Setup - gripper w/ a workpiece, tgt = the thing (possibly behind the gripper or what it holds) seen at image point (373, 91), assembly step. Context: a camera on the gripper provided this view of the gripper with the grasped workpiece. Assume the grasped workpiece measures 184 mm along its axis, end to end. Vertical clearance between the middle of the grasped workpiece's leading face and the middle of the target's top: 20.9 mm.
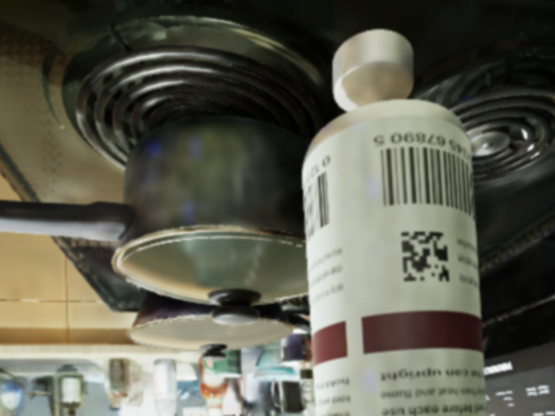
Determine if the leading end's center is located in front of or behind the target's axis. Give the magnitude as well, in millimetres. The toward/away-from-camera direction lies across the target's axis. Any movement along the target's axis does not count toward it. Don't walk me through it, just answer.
In front, 1.9 mm
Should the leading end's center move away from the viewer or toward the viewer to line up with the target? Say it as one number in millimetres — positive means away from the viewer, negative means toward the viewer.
+1.9
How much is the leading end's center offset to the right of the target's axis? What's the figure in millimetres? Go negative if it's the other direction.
+2.6
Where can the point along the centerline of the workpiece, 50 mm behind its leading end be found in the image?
[392, 305]
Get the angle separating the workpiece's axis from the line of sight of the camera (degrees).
60 degrees
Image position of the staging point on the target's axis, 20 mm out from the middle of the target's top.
[375, 152]
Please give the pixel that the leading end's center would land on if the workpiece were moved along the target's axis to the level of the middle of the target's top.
[380, 86]
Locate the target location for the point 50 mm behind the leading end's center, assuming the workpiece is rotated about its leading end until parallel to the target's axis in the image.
[388, 305]
